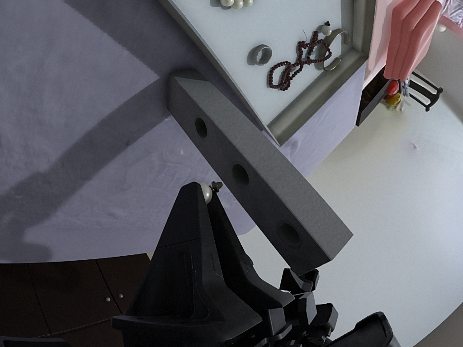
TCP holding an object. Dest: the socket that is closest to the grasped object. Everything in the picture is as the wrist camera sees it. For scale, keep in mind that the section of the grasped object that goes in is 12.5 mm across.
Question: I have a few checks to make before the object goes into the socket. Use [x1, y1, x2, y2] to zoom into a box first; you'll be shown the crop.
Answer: [180, 130, 280, 230]
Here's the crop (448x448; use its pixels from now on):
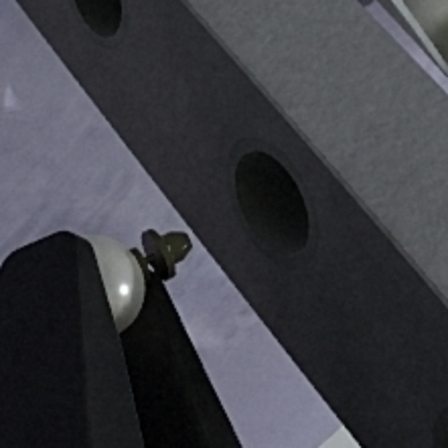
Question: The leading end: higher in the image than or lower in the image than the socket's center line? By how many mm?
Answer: higher, 0.5 mm
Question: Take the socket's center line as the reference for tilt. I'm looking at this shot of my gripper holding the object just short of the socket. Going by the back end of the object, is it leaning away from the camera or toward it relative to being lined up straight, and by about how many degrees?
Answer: Away from the camera, 8°
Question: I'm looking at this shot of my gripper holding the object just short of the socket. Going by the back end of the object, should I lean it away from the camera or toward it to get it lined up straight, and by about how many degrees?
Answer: Toward the camera, 8°
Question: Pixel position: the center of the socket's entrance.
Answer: (270, 204)
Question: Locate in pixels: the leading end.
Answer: (188, 239)
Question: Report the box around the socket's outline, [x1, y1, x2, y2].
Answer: [235, 150, 308, 256]
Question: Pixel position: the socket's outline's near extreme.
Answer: (299, 190)
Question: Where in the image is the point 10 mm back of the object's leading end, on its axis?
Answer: (119, 273)
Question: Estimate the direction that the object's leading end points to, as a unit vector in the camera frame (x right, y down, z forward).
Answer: [0.83, -0.40, 0.38]
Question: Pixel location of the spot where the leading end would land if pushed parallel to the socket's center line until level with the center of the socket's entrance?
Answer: (269, 200)
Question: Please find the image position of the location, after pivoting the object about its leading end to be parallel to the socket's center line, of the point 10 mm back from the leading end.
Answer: (122, 271)
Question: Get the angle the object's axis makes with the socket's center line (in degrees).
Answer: 8°
